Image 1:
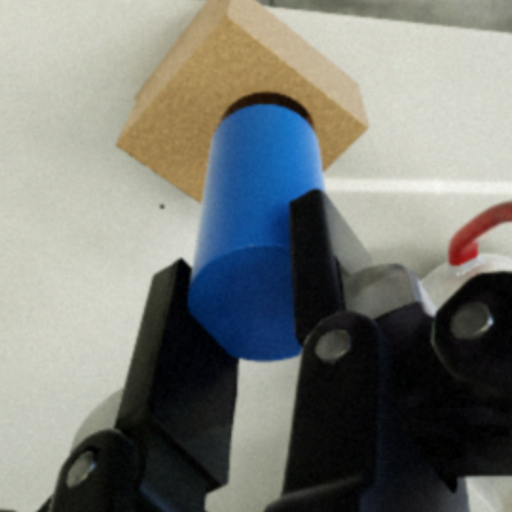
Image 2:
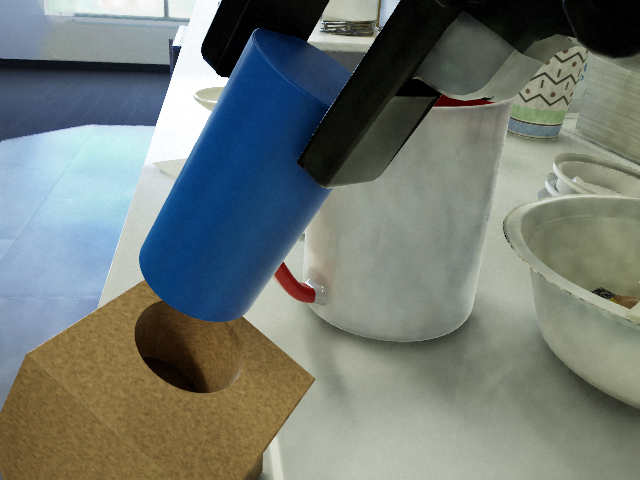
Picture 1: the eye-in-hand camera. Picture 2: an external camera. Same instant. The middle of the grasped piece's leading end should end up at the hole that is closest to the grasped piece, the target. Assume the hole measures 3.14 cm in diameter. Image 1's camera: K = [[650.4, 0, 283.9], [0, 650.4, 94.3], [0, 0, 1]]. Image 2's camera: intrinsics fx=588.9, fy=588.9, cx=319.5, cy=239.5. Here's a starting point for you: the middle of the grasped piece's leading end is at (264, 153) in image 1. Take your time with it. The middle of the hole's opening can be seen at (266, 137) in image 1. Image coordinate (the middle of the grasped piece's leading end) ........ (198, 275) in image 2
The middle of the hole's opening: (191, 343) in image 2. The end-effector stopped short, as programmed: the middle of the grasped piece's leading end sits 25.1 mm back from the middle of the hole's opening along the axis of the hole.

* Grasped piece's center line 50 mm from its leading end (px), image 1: (263, 279)
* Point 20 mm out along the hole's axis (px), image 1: (264, 171)
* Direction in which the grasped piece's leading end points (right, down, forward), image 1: [-0.02, -0.43, 0.90]
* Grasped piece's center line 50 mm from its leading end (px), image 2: (301, 108)
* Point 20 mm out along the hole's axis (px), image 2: (223, 296)
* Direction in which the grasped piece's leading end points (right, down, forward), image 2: [-0.52, 0.70, 0.49]
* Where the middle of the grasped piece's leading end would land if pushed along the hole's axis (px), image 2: (159, 337)
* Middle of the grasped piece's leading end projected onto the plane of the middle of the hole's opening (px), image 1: (266, 112)

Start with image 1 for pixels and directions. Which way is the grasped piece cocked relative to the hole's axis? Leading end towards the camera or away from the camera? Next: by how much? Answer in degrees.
Towards, 0.5 degrees

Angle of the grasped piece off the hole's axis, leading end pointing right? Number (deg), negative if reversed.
-1.2

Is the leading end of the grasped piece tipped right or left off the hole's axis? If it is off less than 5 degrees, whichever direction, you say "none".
none

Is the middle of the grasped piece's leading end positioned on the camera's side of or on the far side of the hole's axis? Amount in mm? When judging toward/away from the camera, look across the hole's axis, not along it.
Camera's side, 8.9 mm

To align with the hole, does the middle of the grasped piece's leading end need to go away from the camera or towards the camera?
Away
